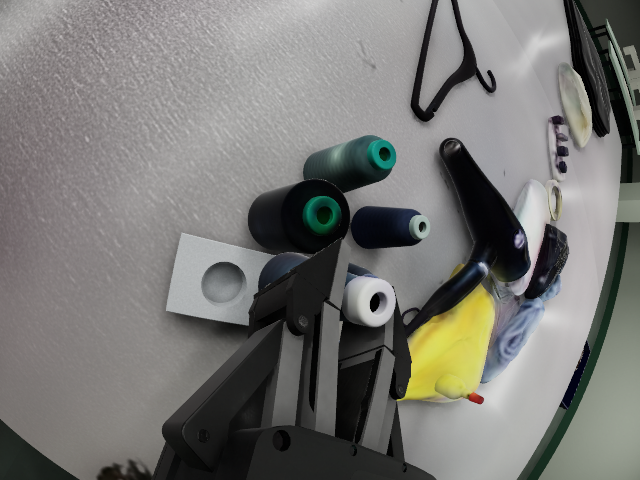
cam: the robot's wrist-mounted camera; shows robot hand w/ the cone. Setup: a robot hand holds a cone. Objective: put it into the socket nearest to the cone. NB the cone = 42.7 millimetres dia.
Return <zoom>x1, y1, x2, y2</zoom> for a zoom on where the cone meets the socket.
<zoom>130, 150, 420, 440</zoom>
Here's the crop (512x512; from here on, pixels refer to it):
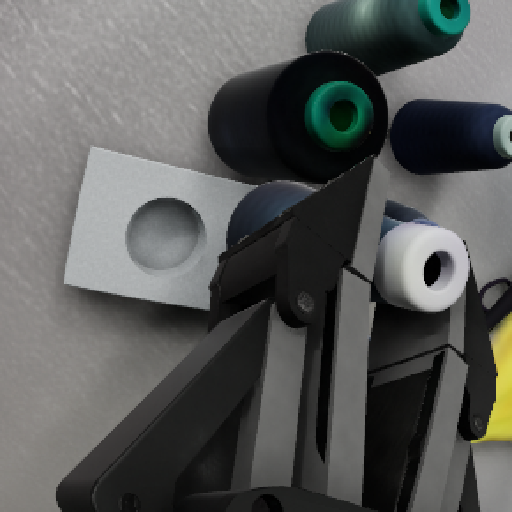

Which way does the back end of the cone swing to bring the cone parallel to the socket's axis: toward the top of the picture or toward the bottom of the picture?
Down

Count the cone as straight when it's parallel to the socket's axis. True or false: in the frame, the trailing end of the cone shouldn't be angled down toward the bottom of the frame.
False

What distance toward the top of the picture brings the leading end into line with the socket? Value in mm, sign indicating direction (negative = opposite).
-15.5

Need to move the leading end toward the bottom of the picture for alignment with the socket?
Yes

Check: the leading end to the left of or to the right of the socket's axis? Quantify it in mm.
Right, 26.8 mm

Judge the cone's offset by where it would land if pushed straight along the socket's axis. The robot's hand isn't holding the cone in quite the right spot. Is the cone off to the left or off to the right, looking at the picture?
It's off to the right.

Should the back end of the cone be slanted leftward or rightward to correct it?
It should be slanted leftward.

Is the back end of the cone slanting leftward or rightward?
It slants rightward.
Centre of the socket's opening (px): (166, 238)
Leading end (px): (279, 238)
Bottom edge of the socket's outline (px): (168, 278)
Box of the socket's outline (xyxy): [125, 197, 206, 278]
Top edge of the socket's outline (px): (165, 197)
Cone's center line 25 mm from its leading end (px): (309, 245)
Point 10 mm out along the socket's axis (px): (169, 241)
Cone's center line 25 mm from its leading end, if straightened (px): (306, 251)
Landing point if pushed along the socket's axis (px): (214, 207)
